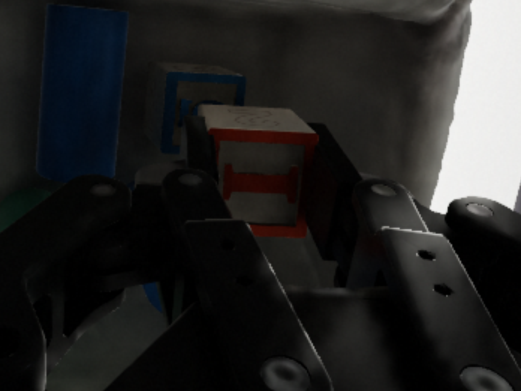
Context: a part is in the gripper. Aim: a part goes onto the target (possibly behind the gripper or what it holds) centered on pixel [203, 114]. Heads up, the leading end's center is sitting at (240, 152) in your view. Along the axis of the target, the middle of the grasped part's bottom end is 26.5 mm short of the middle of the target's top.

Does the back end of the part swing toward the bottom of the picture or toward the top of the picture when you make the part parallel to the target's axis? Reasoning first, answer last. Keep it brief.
Leading end at (240, 152)
20 mm back along its center line: (251, 173)
If it were straight, that would be at (266, 170)
The difference has a component of 2.2 px toward the bottom of the picture
At about 3.41 px/mm, that's 2.2 / 3.41 = 0.6 mm
Its back end leans asin(0.6 / 20) = 2° that way, so its leading end points toward the top of the picture
=> Up

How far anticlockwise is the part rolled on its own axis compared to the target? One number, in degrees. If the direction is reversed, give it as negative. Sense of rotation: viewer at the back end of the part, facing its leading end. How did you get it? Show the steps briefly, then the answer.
Across its leading end, its midline runs from (194, 149) to (286, 154)
Matched to the target, that would run from (194, 148) to (286, 155)
So it's rolled about 2° anticlockwise
=> 2

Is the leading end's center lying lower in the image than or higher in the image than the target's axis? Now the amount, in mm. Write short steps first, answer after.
Leading end at (240, 152), target at (203, 114)
Gap along the axis ≈ 26.5 mm
Pushed straight on, it lands at (214, 133)
Its miss has a component of 19.0 px toward the bottom of the picture
Scale that way ≈ 2.75 px/mm
Offset = 19.0 / 2.75 = 6.9 mm
=> 6.9 mm lower

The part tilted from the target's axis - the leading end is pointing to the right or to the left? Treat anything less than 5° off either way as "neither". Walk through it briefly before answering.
Leading end at (240, 152)
20 mm back along its center line: (251, 173)
If it were straight, that would be at (266, 170)
The difference has a component of 14.1 px to the left
At about 3.33 px/mm, that's 14.1 / 3.33 = 4.2 mm
Its back end leans asin(4.2 / 20) = 12° that way, so its leading end points to the right
=> Right
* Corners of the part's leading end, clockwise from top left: (198, 103), (291, 108), (281, 198), (191, 194)
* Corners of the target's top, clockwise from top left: (166, 70), (247, 75), (238, 155), (159, 154)
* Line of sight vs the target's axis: 21°
